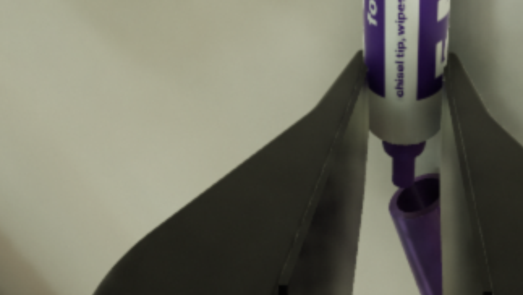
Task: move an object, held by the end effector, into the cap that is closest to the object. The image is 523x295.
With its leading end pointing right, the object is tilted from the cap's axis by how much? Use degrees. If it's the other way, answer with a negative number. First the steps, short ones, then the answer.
Leading end at (403, 186)
30 mm back along its center line: (405, 75)
If it were straight, that would be at (349, 70)
The difference has a component of 47.1 px right
At about 4.92 px/mm, that's 47.1 / 4.92 = 9.6 mm
Its back end leans asin(9.6 / 30) = 19° that way, so its leading end points left
Answer: -19

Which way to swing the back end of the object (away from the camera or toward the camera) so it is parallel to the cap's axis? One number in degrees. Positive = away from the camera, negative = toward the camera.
18

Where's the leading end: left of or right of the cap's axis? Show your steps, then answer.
Leading end at (403, 186), cap at (419, 194)
Gap along the axis ≈ 3.5 mm
Pushed straight in, it lands at (409, 199)
Its miss has a component of 11.7 px left
Scale that way ≈ 4.58 px/mm
Offset = 11.7 / 4.58 = 2.6 mm
Answer: Left

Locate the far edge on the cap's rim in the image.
(414, 182)

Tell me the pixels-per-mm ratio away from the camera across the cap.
2.5

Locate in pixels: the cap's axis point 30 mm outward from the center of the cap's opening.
(367, 79)

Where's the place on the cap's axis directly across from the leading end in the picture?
(413, 181)
